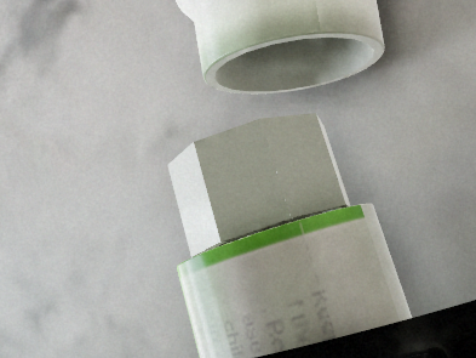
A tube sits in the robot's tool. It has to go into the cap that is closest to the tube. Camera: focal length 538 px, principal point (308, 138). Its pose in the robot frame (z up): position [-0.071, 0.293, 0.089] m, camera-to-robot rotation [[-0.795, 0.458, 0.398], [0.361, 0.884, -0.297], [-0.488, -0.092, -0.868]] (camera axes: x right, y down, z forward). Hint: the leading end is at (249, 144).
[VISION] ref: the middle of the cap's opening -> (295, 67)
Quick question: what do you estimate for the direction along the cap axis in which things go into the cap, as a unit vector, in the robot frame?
[-0.25, -0.97, 0.03]
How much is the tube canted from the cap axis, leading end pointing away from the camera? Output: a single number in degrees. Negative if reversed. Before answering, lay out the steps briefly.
If it were straight, the tube would be seen about 80° from end-on
It's seen about 76° from end-on
Its tail end leans 80 - 76 = 4° closer to the camera, so its leading end points farther from the camera
Answer: 4
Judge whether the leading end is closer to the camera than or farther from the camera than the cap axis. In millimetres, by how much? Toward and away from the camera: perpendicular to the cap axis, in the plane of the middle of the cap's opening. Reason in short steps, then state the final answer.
Leading end at (249, 144), cap at (295, 67)
Gap along the axis ≈ 11.6 mm
Pushed straight in, it lands at (237, 69)
Its miss has a component of 6.8 px closer to the camera
Scale that way ≈ 1.93 px/mm
Offset = 6.8 / 1.93 = 3.5 mm
Answer: Closer, 3.5 mm
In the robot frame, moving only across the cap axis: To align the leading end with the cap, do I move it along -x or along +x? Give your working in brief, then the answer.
Move right ≈ 8.8 mm, along [-0.83, 0.20, -0.51]
Move farther from the camera ≈ 3.5 mm, along [0.49, -0.16, -0.86]
x: 8.8 × -0.83 + 3.5 × 0.49 = -5.6 mm
Answer: -x
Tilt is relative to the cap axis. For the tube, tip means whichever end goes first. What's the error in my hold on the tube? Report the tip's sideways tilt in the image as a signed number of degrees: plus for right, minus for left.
-8°
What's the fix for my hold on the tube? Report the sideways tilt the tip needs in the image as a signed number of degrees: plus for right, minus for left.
8°
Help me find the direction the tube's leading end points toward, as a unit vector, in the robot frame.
[-0.09, -0.99, 0.04]
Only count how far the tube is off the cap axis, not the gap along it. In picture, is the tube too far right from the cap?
No
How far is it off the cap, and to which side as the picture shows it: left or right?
8.8 mm to the left
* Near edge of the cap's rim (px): (295, 39)
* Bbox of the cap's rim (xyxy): [215, 37, 374, 91]
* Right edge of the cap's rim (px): (373, 55)
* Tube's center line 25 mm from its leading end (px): (299, 313)
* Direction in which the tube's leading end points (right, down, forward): [-0.30, -0.93, 0.22]
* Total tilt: 9 degrees
